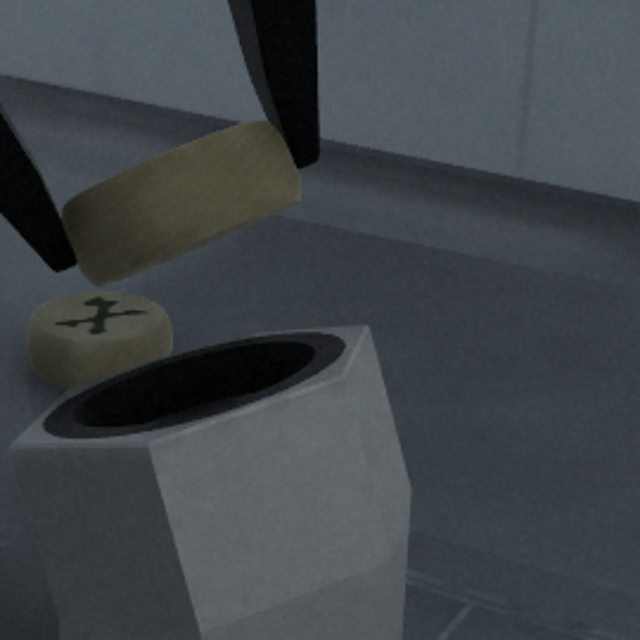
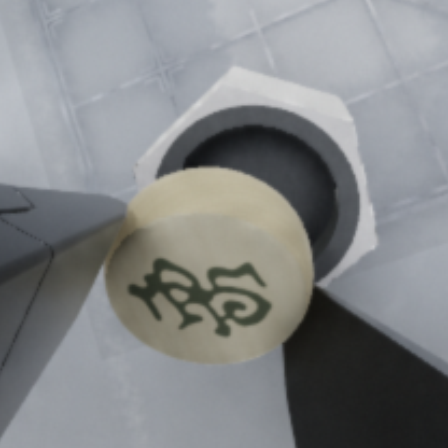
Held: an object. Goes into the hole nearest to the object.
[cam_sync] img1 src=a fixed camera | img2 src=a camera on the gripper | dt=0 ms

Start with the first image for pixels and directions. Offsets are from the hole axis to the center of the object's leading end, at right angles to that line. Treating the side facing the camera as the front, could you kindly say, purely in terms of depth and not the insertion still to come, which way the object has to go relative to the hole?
Toward the front

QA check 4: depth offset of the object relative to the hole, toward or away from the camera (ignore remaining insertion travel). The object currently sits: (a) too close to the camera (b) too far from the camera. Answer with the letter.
b

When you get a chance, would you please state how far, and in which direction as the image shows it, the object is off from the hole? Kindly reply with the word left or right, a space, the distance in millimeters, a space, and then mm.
right 6.2 mm

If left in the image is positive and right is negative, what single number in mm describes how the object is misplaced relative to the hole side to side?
-6.2 mm

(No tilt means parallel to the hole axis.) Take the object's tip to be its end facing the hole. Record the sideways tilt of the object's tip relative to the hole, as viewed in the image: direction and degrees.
Right, 8°

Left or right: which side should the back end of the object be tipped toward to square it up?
Right

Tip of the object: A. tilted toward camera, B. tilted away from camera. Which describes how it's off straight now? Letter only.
A
